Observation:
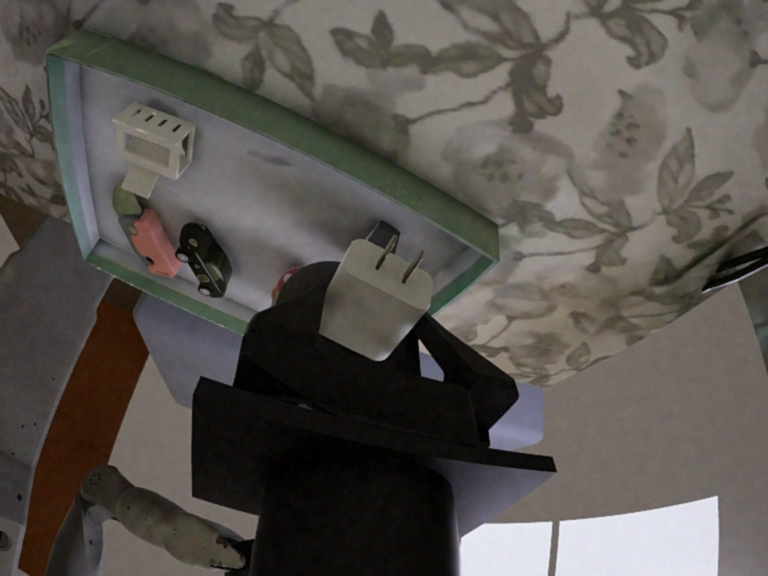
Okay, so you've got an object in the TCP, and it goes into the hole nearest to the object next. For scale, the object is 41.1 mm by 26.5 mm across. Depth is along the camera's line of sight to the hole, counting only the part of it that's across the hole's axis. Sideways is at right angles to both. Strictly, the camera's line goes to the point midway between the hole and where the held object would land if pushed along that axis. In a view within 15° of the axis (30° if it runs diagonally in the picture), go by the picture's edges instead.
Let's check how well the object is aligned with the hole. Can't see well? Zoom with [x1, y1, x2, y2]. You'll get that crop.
[240, 210, 470, 440]
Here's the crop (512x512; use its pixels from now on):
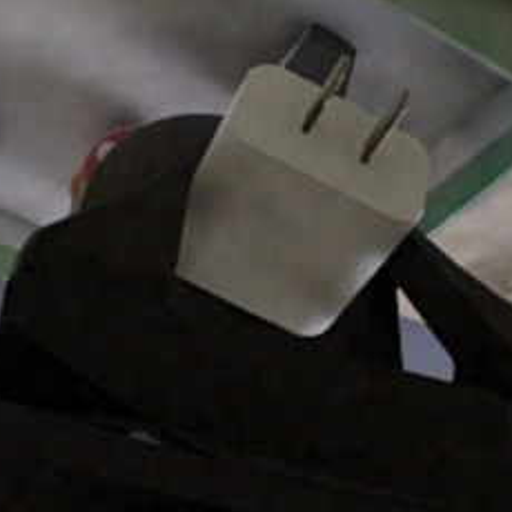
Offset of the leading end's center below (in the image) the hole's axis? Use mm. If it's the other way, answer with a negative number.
4
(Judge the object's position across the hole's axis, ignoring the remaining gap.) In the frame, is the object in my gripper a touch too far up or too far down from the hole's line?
down
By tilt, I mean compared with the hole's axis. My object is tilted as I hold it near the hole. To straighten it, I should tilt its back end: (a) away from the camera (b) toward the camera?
b
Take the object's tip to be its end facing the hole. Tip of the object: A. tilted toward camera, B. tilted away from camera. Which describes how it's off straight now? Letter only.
A
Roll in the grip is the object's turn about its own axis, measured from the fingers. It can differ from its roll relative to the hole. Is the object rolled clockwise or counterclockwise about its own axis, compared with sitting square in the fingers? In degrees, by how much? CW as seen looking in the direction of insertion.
clockwise, 9°
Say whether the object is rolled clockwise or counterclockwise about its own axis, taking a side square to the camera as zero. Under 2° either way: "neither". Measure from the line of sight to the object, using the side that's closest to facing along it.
counterclockwise
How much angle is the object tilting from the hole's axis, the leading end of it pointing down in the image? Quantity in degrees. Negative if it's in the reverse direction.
11
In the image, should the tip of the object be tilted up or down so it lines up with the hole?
up
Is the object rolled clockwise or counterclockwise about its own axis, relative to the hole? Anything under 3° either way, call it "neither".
neither
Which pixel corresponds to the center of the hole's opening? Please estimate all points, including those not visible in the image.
(236, 256)
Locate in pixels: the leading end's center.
(252, 264)
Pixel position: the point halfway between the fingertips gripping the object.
(279, 203)
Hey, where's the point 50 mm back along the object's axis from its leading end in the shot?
(354, 110)
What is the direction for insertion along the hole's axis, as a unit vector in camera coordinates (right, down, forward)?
[-0.49, 0.44, 0.75]
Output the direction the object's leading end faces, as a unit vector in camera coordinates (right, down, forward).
[-0.43, 0.64, 0.64]
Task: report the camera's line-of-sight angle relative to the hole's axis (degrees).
33°
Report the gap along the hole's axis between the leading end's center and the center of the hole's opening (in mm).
6 mm
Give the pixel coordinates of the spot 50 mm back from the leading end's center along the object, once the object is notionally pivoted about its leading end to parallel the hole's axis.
(372, 164)
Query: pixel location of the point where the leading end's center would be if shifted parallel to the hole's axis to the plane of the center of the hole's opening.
(241, 273)
